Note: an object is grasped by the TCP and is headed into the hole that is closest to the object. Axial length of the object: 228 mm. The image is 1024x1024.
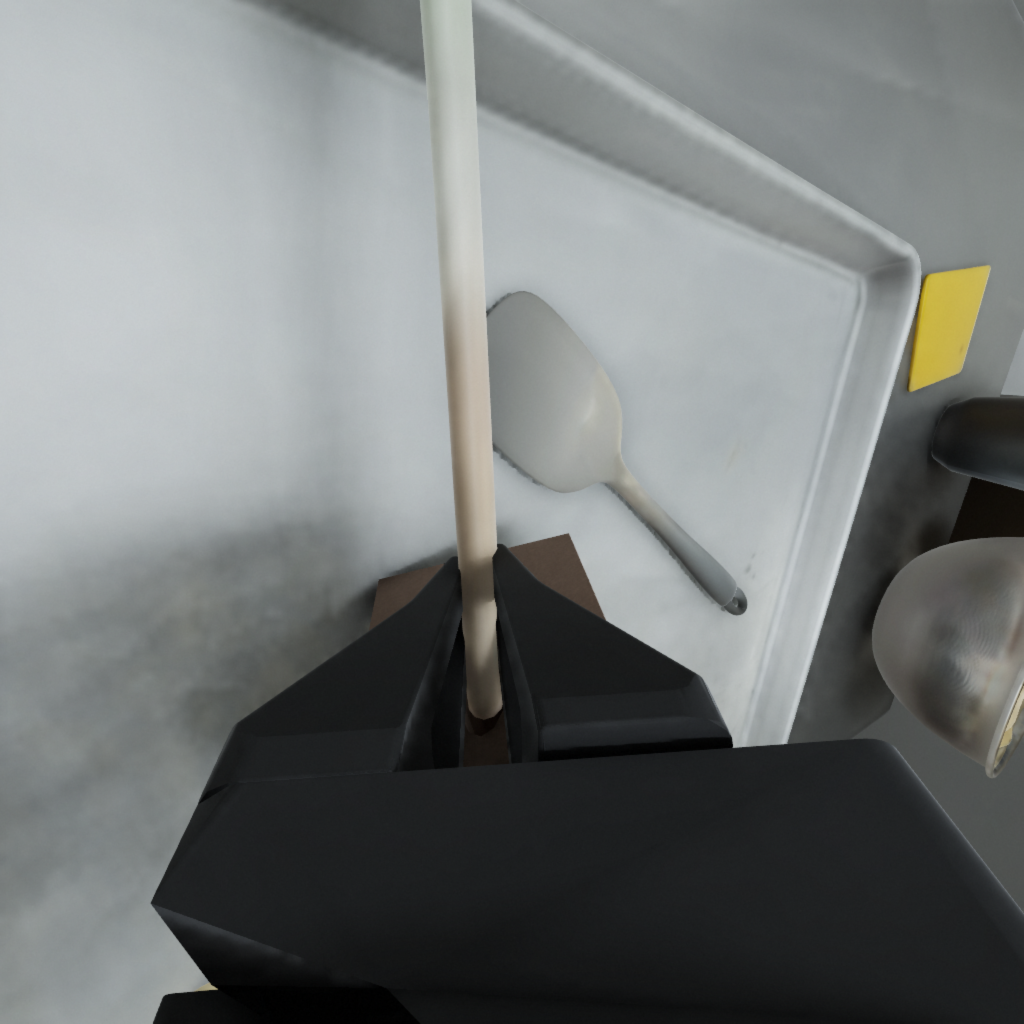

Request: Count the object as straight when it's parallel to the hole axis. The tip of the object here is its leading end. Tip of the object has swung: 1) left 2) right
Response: 1
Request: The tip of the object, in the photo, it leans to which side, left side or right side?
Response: left
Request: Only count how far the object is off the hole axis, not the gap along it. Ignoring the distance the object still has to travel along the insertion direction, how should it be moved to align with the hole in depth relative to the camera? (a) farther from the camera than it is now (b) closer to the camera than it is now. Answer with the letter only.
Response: a
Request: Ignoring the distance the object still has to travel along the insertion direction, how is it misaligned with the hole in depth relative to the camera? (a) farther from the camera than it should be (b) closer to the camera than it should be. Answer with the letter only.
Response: b
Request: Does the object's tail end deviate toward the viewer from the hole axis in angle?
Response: no
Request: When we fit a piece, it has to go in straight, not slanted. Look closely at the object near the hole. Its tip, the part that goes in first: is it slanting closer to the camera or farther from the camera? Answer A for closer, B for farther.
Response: A
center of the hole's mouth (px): (484, 690)
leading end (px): (486, 703)
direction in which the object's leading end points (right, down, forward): [0.04, 0.97, 0.25]
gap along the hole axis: 1.0 mm
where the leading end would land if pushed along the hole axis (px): (487, 706)
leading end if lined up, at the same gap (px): (483, 688)
